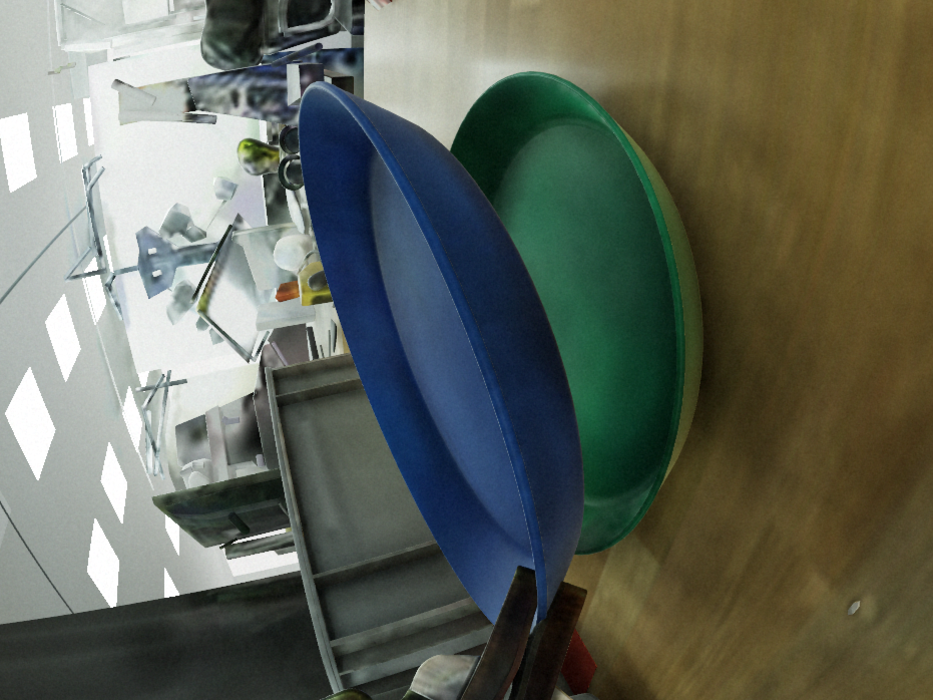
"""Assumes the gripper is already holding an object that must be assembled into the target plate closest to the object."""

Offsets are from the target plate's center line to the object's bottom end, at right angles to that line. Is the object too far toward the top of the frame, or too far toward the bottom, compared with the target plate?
Too far toward the bottom
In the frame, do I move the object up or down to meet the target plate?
up
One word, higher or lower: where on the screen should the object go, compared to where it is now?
higher
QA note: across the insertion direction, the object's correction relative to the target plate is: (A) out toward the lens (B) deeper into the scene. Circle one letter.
B
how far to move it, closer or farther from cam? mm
farther, 20 mm
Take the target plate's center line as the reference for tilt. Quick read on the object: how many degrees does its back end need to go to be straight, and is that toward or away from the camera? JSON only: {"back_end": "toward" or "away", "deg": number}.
{"back_end": "toward", "deg": 3}
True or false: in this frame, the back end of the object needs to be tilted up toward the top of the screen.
True
